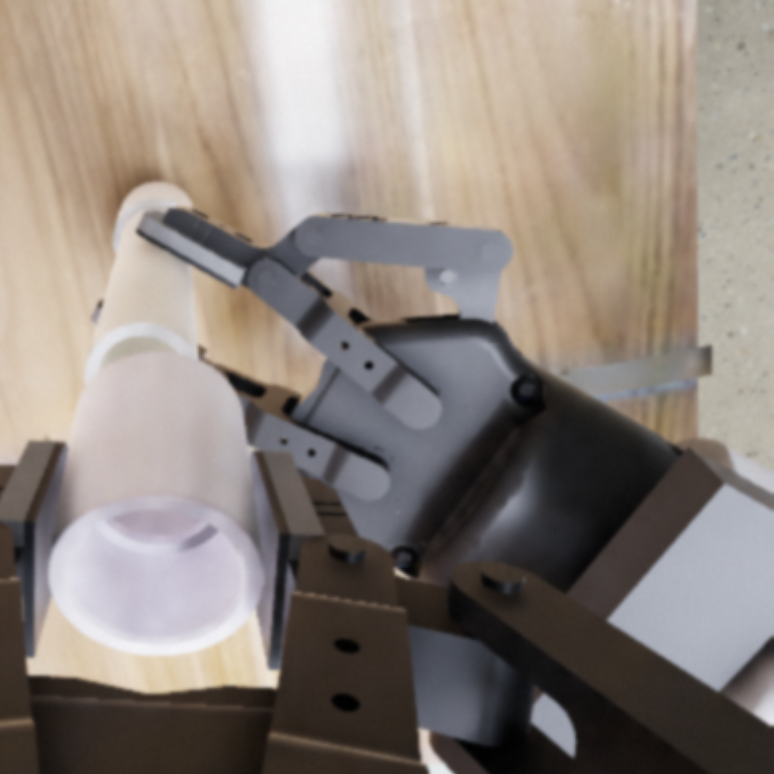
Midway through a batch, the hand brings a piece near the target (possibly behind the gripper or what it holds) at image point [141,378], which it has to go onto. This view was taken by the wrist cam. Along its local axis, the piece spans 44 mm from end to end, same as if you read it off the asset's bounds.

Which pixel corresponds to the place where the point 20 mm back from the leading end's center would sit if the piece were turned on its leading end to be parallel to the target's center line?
(156, 471)
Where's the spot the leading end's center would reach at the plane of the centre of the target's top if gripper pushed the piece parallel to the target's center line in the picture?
(161, 372)
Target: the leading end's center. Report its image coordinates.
(158, 423)
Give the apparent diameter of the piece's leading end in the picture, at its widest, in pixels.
168
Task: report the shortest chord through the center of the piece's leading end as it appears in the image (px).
140
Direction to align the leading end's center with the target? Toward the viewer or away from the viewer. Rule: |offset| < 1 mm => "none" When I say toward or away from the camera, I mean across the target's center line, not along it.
Away
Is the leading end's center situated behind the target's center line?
No
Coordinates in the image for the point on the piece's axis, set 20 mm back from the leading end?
(157, 485)
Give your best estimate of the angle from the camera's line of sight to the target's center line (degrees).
22
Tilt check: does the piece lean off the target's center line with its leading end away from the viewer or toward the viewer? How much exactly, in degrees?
9° toward
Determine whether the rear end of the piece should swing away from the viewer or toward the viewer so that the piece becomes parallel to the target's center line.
Toward
